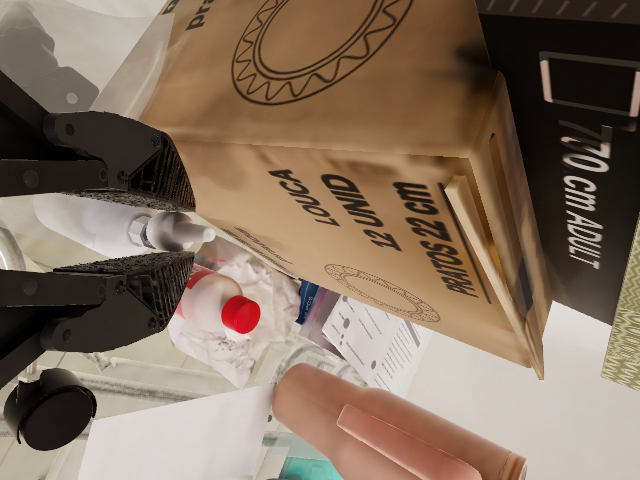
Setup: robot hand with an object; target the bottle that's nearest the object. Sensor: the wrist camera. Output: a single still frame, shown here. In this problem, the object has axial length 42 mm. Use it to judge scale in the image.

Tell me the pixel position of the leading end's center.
(165, 231)
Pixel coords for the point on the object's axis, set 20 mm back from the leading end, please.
(184, 232)
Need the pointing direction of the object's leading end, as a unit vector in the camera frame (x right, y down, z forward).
[-0.72, -0.05, 0.70]
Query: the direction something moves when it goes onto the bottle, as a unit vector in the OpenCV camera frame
[-0.77, -0.19, 0.61]
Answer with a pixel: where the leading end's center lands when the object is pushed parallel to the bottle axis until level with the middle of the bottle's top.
(163, 230)
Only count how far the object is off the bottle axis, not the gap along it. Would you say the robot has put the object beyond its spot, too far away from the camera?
Yes
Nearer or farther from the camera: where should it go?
nearer
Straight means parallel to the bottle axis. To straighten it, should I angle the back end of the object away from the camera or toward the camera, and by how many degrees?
Away from the camera, 8 degrees
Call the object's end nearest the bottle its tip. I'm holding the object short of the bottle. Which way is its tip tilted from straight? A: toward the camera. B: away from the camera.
B
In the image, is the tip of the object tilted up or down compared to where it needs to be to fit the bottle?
down
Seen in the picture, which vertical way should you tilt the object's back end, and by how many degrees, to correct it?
Down, 6°
